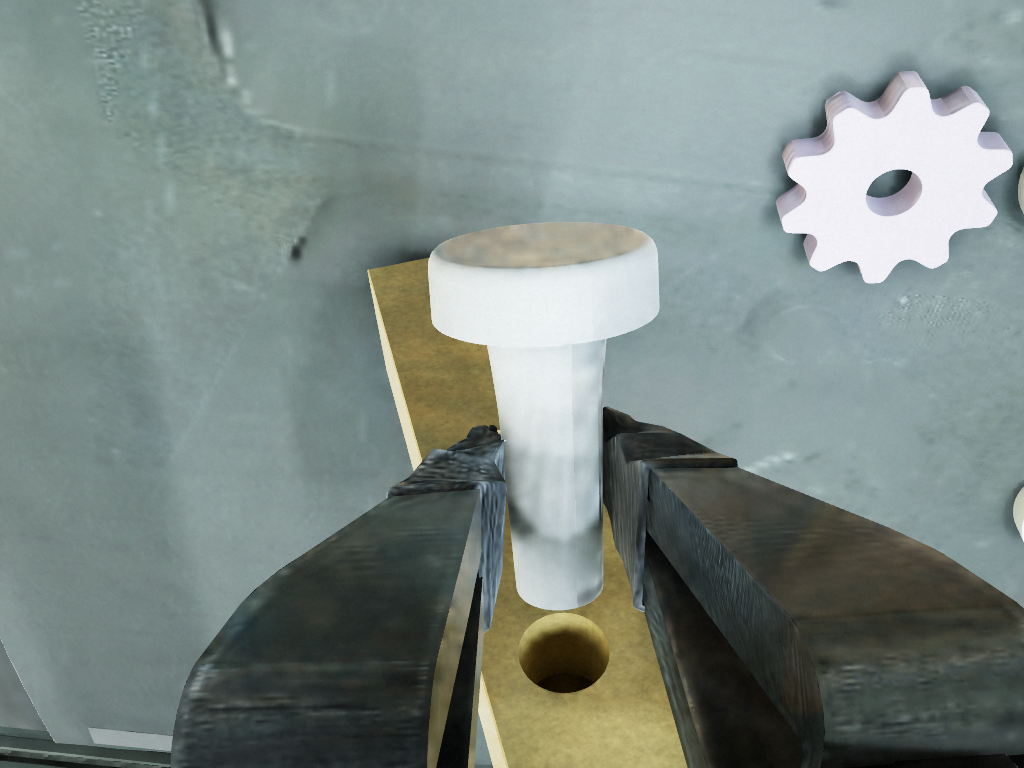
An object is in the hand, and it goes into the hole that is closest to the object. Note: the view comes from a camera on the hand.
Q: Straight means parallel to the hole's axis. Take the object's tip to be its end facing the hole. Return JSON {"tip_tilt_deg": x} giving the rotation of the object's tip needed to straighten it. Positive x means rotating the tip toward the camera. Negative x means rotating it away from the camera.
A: {"tip_tilt_deg": -21}
